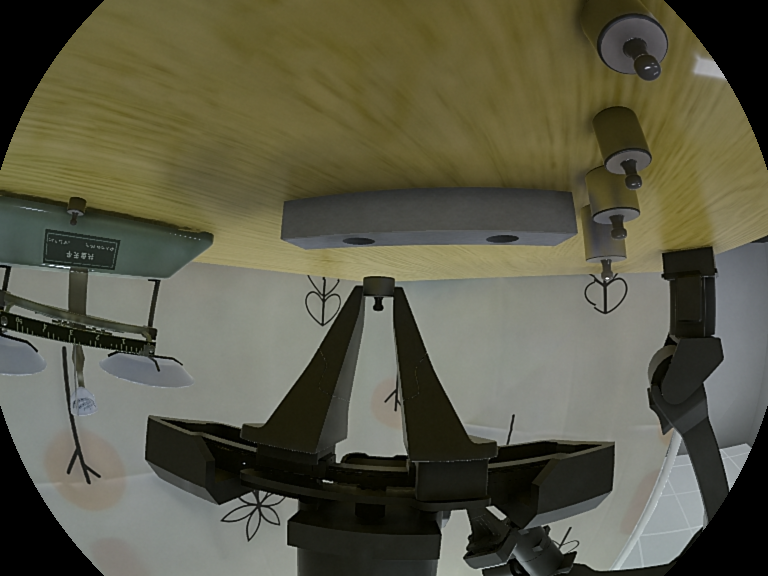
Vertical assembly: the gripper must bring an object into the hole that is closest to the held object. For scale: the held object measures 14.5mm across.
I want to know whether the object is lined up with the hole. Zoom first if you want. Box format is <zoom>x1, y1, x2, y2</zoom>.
<zoom>310, 180, 450, 320</zoom>
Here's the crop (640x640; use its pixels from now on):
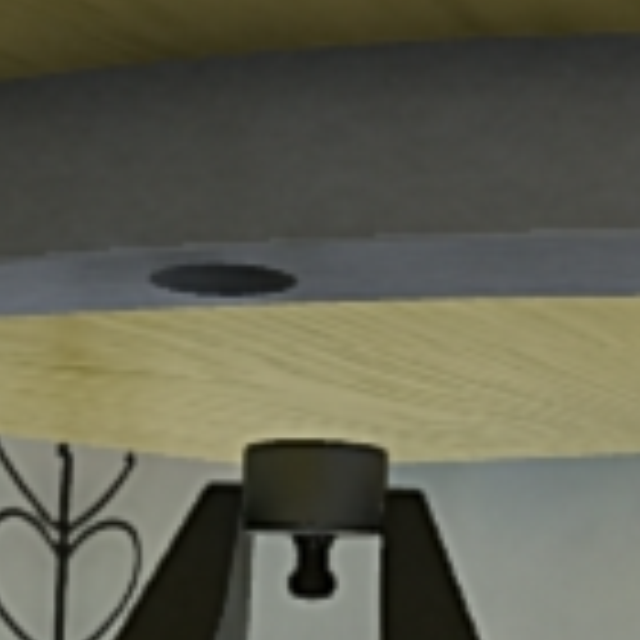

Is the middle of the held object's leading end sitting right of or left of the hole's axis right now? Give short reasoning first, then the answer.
Leading end at [316, 447], hole at [223, 280]
Gap along the axis ≈ 17.2 mm
Pushed straight in, it lands at [318, 277]
Its miss has a component of 95.4 px right
Scale that way ≈ 9.85 px/mm
Offset = 95.4 / 9.85 = 9.7 mm
Answer: right
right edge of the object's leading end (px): [389, 450]
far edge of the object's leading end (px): [313, 456]
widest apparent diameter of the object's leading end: 146 px
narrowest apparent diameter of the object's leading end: 18 px
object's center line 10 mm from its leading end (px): [313, 548]
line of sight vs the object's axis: 83°
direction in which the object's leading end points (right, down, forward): [0.03, -1.00, 0.09]
